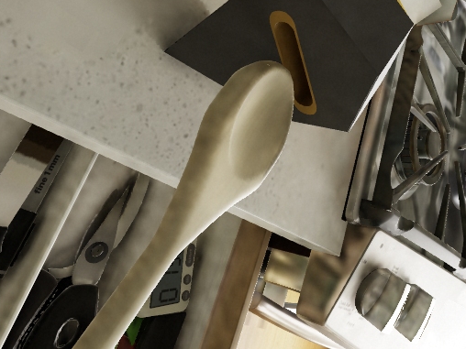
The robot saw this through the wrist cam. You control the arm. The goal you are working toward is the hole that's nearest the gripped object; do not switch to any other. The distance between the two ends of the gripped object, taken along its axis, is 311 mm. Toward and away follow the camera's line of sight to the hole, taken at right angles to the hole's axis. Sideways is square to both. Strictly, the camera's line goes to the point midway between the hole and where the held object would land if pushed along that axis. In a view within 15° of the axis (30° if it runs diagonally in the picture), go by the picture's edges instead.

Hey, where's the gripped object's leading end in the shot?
(287, 74)

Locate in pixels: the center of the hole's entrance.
(294, 66)

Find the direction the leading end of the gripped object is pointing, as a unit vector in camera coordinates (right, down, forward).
[0.43, -0.64, 0.64]

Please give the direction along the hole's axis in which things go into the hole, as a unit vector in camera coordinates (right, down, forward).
[0.51, -0.57, 0.64]

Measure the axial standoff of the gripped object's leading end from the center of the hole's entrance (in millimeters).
8 mm

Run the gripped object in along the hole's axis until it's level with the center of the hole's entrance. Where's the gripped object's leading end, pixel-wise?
(294, 66)

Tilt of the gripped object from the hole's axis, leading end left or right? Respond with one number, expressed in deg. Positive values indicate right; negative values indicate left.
-6.0

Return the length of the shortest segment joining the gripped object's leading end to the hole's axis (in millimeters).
0 mm
